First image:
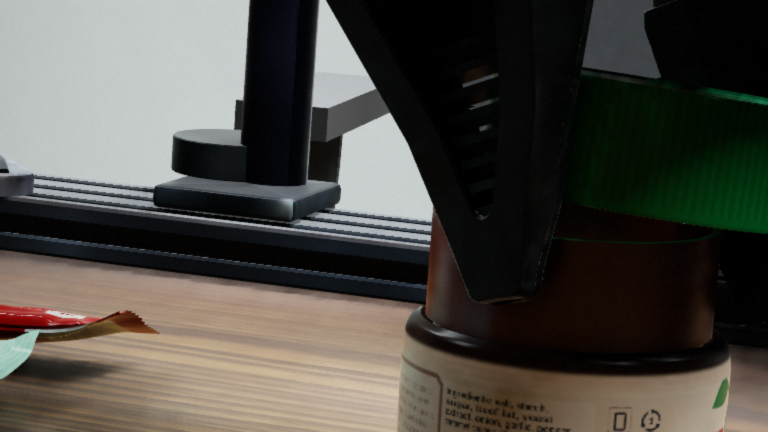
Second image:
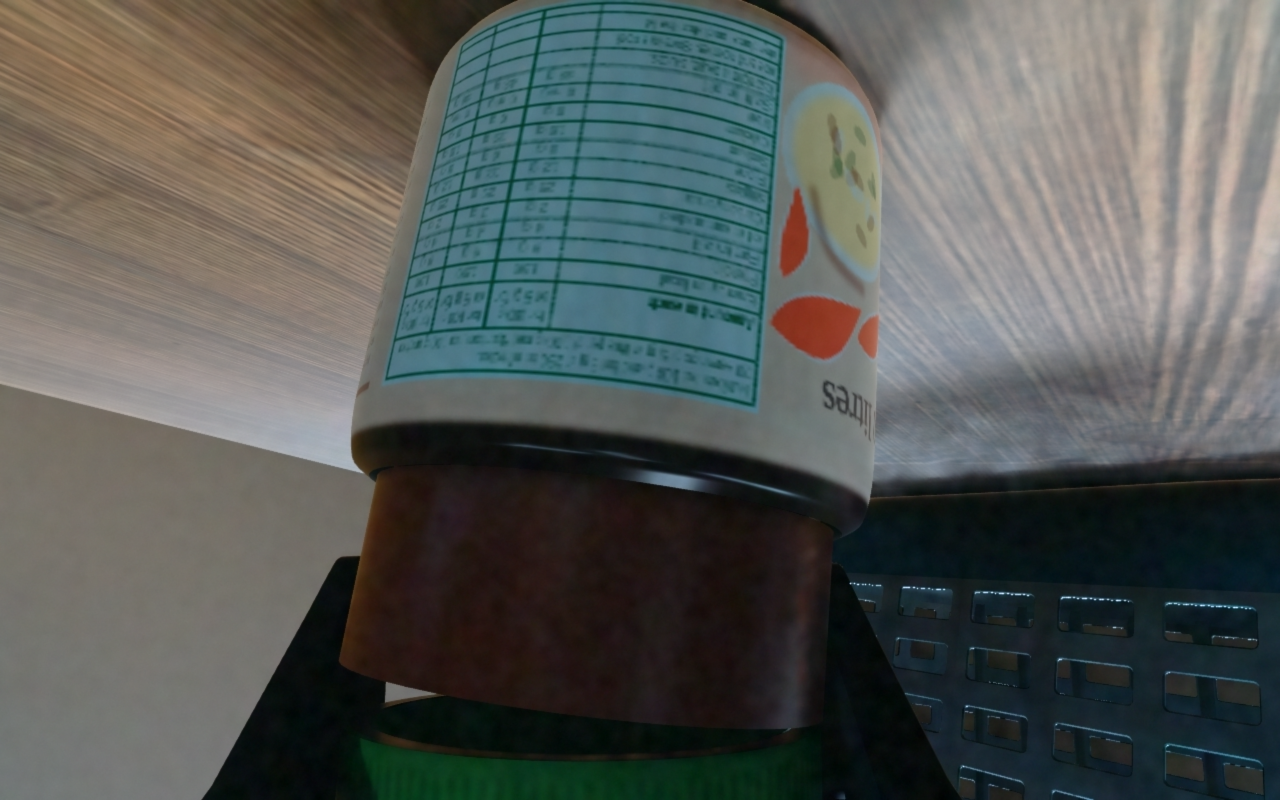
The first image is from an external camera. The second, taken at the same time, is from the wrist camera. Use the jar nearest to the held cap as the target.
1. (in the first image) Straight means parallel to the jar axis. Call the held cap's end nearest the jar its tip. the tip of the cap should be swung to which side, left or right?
right
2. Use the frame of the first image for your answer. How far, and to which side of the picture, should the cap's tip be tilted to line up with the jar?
5.1° to the right
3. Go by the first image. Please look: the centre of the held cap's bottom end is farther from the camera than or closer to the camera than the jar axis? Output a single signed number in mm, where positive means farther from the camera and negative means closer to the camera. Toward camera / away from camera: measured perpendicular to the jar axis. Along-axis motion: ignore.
-13.6
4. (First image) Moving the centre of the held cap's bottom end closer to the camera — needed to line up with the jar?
No
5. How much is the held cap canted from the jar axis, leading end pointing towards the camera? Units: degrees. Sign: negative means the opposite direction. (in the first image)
3.8
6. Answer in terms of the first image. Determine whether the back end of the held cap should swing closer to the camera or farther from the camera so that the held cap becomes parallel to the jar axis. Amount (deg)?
Closer, 3.8°
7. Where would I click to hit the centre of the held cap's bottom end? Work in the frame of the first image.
(643, 203)
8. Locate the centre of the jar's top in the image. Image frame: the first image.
(576, 218)
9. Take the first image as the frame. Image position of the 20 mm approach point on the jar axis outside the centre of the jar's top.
(584, 120)
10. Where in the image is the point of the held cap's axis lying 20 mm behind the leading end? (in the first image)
(661, 104)
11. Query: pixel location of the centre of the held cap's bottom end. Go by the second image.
(585, 712)
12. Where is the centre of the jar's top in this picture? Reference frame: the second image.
(583, 682)
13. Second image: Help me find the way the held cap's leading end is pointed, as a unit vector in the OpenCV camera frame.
[0.01, -0.97, 0.24]
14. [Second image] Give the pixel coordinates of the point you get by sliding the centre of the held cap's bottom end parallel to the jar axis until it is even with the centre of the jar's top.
(591, 670)
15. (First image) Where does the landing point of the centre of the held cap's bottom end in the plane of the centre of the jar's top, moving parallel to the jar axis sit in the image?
(641, 233)
